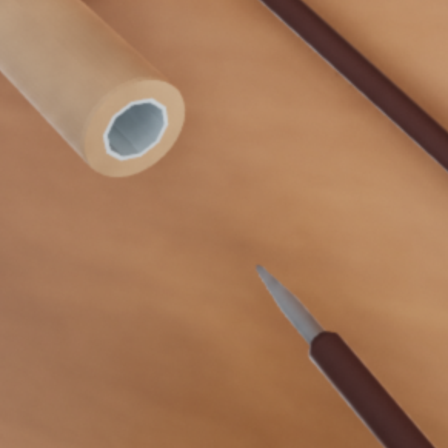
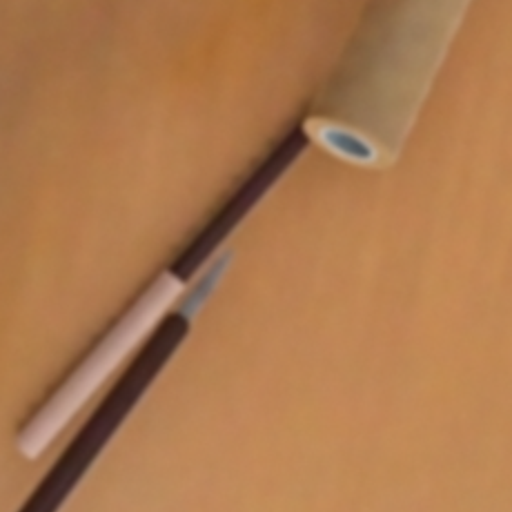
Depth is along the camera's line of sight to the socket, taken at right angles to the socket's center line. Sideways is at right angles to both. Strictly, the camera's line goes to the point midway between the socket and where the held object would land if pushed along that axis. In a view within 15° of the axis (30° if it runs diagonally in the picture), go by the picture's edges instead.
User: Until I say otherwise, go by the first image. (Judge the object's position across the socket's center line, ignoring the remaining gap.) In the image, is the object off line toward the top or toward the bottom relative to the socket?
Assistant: Toward the bottom
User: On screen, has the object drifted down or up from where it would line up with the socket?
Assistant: Down
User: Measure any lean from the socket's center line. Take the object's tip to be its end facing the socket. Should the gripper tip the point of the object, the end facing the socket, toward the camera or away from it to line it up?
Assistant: Away from it
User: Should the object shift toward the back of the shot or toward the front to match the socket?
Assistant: Toward the front
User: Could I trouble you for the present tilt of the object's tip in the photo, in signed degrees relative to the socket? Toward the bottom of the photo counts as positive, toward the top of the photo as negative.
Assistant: -4°
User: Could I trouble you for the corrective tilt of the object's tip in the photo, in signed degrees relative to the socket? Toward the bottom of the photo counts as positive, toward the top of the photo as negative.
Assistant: +4°
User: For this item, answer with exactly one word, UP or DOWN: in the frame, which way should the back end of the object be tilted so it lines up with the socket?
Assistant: UP
